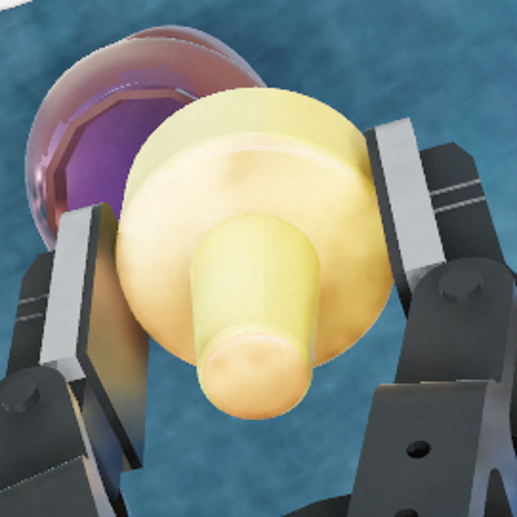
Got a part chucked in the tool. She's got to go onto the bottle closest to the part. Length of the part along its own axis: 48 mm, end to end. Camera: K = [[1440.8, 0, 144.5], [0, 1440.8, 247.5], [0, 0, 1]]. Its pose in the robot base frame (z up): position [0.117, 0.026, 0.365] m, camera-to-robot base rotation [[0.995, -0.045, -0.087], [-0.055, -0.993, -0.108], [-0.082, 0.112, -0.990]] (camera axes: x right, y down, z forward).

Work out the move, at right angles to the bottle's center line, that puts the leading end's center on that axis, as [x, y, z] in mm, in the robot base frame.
[-17.3, 1.6, 0.0]
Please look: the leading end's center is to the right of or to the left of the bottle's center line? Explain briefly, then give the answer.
Leading end at [256, 205], bottle at [150, 195]
Gap along the axis ≈ 9.9 mm
Pushed straight on, it lands at [256, 200]
Its miss has a component of 106.4 px to the right
Scale that way ≈ 6.12 px/mm
Offset = 106.4 / 6.12 = 17.4 mm
Answer: right
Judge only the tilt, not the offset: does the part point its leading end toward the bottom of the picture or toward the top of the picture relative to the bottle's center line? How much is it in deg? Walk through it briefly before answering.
Leading end at [256, 205]
30 mm back along its center line: [255, 305]
If it were straight, that would be at [254, 223]
The difference has a component of 83.9 px toward the bottom of the picture
At about 7.26 px/mm, that's 83.9 / 7.26 = 11.6 mm
Its back end leans asin(11.6 / 30) = 23° that way, so its leading end points toward the top of the picture
Answer: up, 23°
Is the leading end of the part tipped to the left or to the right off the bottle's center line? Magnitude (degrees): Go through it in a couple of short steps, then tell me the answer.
Leading end at [256, 205]
30 mm back along its center line: [255, 305]
If it were straight, that would be at [254, 223]
The difference has a component of 1.1 px to the right
At about 7.34 px/mm, that's 1.1 / 7.34 = 0.1 mm
Its back end leans asin(0.1 / 30) = 0° that way
Answer: 0°
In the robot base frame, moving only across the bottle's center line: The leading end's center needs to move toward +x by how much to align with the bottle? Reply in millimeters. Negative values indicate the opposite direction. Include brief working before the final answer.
Move to the right ≈ -17.4 mm, along [1.00, -0.05, 0.00]
Move toward the bottom of the picture ≈ -0.7 mm, along [-0.05, -1.00, 0.00]
x: -17.4 × 1.0 + -0.7 × -0.05 = -17.4 mm
Answer: -17.4
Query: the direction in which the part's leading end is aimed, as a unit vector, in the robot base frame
[0.02, 0.38, -0.92]
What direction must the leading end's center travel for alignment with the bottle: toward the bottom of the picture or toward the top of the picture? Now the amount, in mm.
up, 0.7 mm
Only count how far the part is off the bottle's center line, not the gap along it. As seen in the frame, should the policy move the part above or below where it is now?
Above
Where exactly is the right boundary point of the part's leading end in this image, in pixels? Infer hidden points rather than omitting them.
[387, 205]
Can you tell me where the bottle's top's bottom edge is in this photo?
[149, 300]
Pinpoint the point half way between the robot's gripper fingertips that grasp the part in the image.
[252, 235]
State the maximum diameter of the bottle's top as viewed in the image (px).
213 px
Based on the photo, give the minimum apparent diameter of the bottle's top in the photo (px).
209 px
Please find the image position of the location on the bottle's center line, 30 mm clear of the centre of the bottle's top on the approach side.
[133, 211]
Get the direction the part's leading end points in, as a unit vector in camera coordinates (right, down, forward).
[0.07, -0.49, 0.87]
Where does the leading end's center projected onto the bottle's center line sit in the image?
[145, 199]
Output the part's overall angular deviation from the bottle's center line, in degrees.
23°
